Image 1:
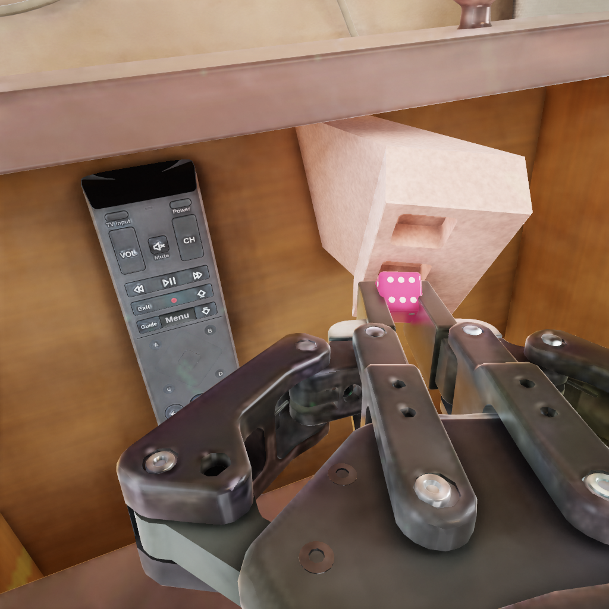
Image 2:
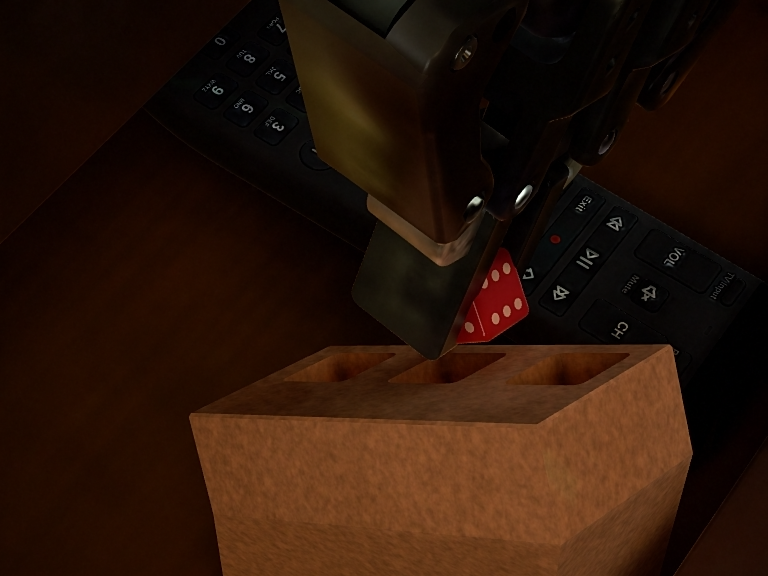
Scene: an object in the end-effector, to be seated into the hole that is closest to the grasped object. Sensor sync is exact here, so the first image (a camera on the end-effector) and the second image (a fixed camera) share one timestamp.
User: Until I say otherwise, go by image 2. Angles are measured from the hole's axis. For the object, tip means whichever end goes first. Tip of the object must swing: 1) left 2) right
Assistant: 1
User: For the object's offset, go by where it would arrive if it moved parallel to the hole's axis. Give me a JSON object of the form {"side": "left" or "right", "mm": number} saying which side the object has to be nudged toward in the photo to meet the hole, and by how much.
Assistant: {"side": "left", "mm": 8.1}
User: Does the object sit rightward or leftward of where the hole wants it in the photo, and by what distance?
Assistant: Rightward, 8.1 mm
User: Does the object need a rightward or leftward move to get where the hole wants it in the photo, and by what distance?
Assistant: Leftward, 8.1 mm
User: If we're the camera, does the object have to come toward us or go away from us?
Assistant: away from us
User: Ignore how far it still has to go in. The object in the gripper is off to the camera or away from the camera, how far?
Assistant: To the camera, 1.8 mm.
